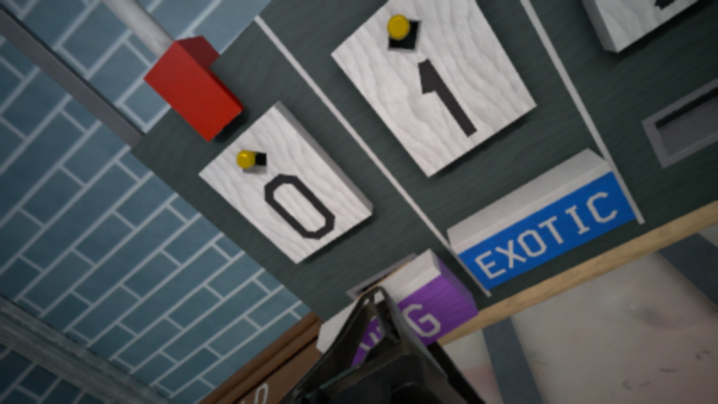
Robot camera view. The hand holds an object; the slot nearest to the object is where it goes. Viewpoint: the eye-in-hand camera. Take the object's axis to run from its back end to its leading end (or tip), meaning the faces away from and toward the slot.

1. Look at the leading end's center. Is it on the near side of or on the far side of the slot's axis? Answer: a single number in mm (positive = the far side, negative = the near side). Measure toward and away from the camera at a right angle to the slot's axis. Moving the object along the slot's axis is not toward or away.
-3

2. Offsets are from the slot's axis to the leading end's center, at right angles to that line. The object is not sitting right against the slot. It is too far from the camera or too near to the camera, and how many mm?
Too near to the camera, by 3 mm.

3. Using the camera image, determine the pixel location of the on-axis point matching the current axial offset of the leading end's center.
[392, 291]

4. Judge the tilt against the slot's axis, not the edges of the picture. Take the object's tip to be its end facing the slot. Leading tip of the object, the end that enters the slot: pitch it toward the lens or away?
Toward the lens

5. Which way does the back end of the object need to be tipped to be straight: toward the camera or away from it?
The back end needs to be tipped away from the camera.

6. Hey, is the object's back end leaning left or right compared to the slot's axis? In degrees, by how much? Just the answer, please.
0.7 degrees right

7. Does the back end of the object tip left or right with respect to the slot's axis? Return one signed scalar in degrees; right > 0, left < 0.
+0.7

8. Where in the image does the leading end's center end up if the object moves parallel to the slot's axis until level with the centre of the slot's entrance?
[392, 283]

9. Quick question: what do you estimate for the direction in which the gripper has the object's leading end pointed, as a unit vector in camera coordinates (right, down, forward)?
[0.06, -0.38, 0.92]

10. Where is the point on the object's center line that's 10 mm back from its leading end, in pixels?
[392, 297]

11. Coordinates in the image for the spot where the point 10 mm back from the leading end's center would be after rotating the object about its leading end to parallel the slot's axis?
[392, 299]

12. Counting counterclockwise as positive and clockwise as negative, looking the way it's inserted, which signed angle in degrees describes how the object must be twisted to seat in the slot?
-3.3°

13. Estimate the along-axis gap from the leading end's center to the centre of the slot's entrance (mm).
3

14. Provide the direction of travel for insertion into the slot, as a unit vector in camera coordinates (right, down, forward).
[0.06, -0.49, 0.87]

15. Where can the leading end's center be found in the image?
[392, 286]

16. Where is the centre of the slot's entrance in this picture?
[392, 288]
